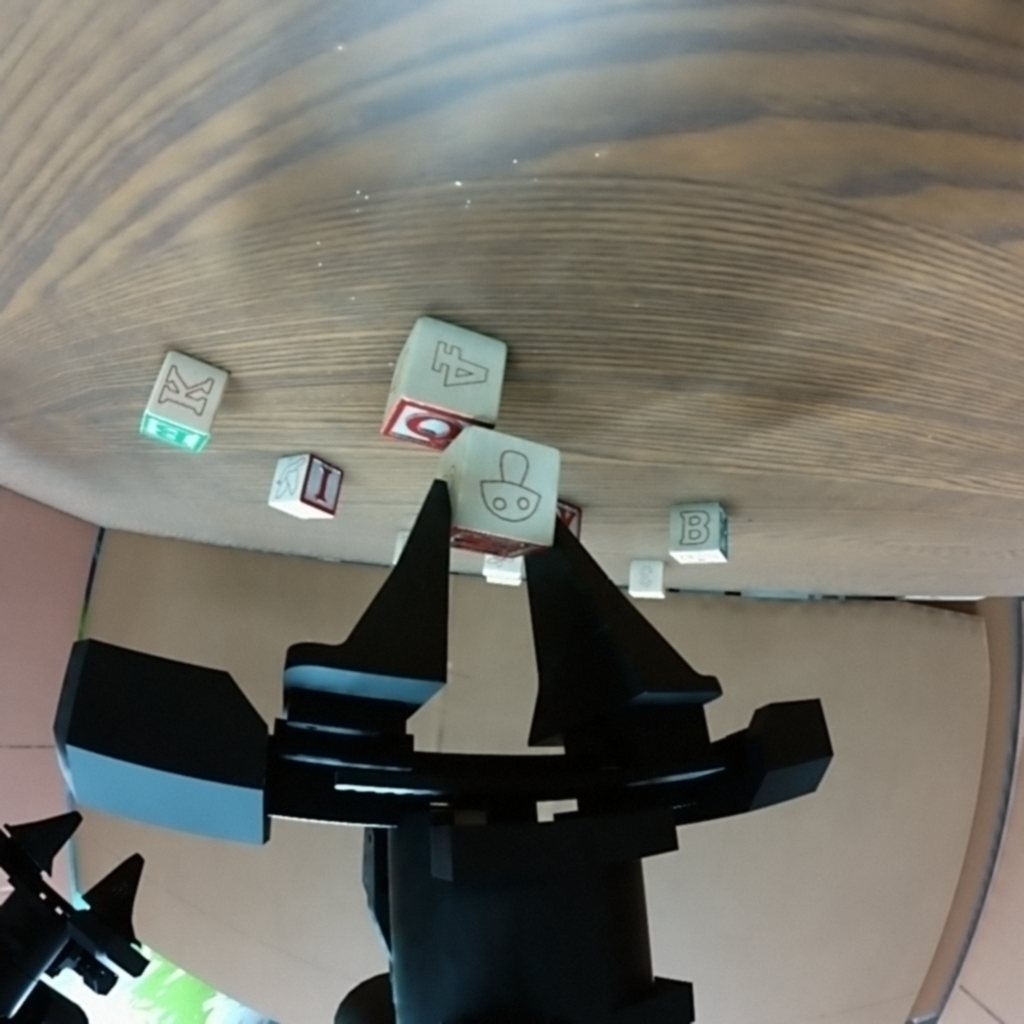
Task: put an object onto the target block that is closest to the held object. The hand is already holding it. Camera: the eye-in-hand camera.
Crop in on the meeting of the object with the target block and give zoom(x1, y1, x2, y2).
zoom(300, 210, 720, 630)
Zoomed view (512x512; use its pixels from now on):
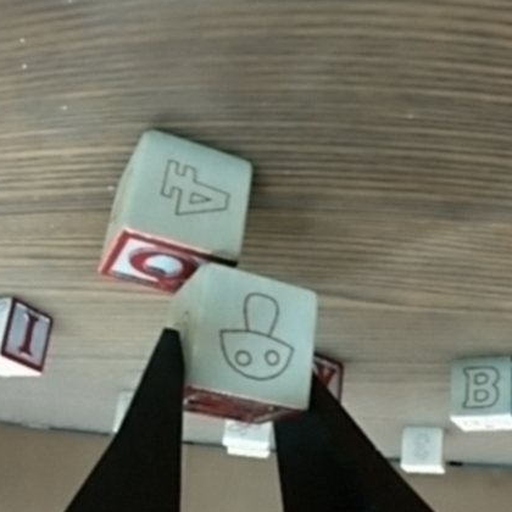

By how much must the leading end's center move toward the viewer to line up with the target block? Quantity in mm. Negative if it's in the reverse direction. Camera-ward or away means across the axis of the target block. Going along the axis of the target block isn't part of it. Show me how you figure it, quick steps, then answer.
Leading end at [241, 294], target block at [164, 268]
Gap along the axis ≈ 3.1 mm
Pushed straight on, it lands at [243, 283]
Its miss has a component of 2.9 px away from the viewer
Scale that way ≈ 1.58 px/mm
Offset = 2.9 / 1.58 = 1.8 mm
Answer: 1.8

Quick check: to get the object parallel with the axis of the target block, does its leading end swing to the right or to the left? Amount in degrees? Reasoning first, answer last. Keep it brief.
Leading end at [241, 294]
20 mm back along its center line: [231, 369]
If it were straight, that would be at [231, 369]
The difference has a component of 0.1 px to the right
At about 4.05 px/mm, that's 0.1 / 4.05 = 0.0 mm
Its tail end leans asin(0.0 / 20) = 0° that way
Answer: 0 degrees

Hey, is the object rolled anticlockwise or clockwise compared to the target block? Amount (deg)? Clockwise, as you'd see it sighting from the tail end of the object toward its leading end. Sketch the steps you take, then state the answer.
Across its leading end, its midline runs from [186, 280] to [293, 308]
Matched to the target block, that would run from [186, 279] to [292, 309]
So it's rolled about 1° anticlockwise
Answer: anticlockwise, 1 degree

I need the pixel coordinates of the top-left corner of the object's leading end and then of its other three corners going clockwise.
[205, 259], [321, 291], [269, 323], [170, 298]

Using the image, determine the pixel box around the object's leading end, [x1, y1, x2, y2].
[170, 259, 321, 323]

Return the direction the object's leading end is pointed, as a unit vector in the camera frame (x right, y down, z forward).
[0.11, -0.96, 0.26]

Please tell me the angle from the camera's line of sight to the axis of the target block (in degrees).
66 degrees

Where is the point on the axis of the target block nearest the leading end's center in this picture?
[162, 279]

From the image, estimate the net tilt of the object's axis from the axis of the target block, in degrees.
1 degree
